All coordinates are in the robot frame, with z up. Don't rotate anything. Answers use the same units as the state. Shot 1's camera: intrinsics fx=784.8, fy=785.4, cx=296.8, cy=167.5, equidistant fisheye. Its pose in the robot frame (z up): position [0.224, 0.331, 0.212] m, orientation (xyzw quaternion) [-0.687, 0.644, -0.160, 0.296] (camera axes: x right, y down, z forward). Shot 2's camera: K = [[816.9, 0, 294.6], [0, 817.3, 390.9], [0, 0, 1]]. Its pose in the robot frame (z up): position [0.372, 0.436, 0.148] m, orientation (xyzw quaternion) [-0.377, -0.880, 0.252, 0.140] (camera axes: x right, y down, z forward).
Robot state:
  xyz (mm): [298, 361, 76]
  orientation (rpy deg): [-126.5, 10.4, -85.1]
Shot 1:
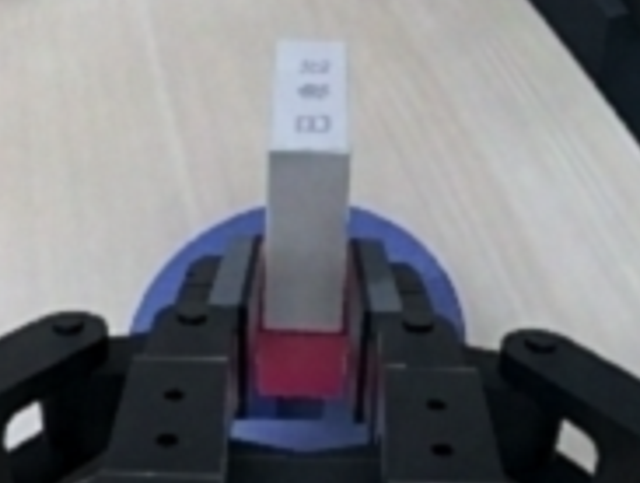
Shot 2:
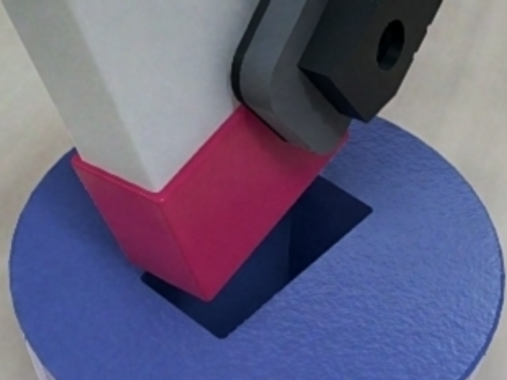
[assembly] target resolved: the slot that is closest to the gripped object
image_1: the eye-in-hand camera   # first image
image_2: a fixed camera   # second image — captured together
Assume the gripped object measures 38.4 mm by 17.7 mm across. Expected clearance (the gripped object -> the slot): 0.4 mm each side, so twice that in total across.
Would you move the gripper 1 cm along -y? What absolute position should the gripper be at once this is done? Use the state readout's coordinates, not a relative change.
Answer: [298, 351, 76]
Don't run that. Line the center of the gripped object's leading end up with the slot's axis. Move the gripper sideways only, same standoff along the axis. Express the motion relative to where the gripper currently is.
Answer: [-1, 4, 0]
